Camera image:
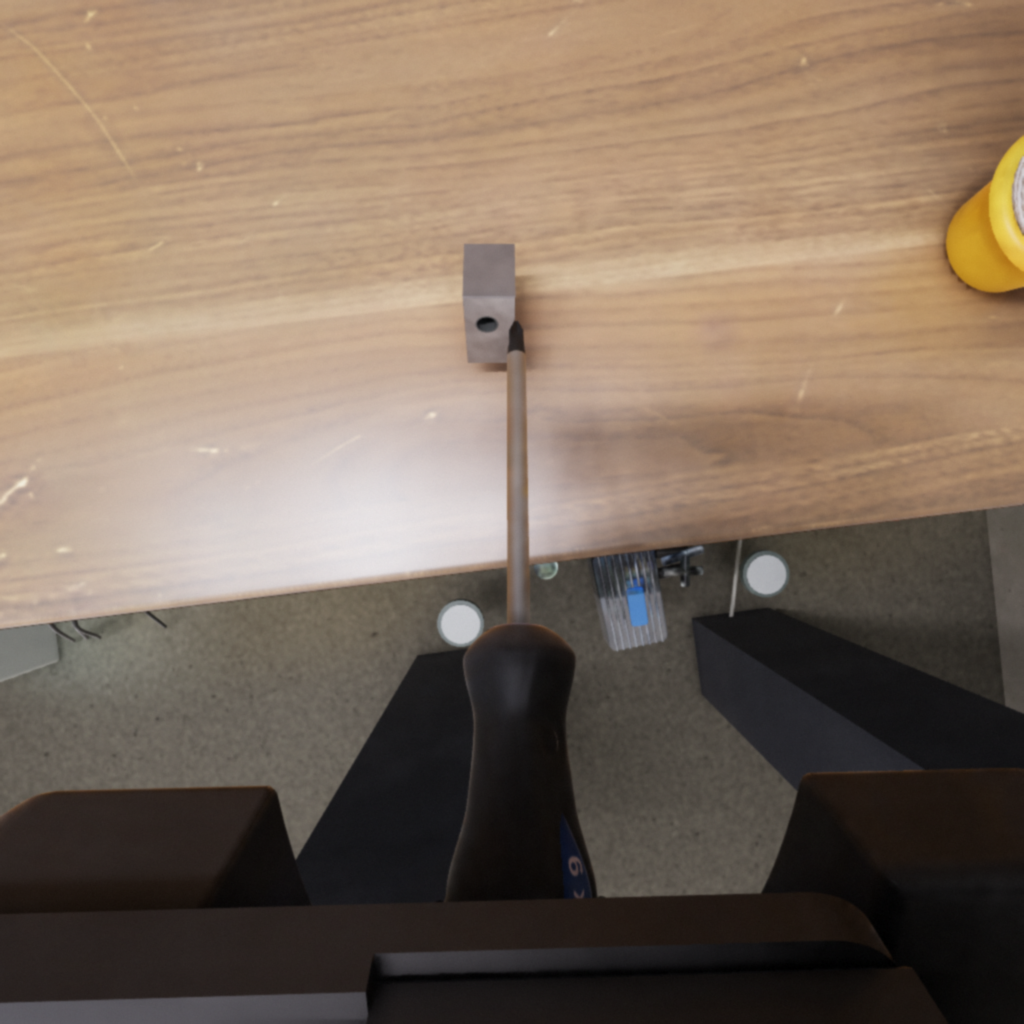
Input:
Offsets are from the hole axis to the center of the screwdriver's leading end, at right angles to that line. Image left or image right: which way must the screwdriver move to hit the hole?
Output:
Image left
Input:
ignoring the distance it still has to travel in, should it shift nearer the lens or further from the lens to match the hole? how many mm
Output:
further from the lens, 3.7 mm
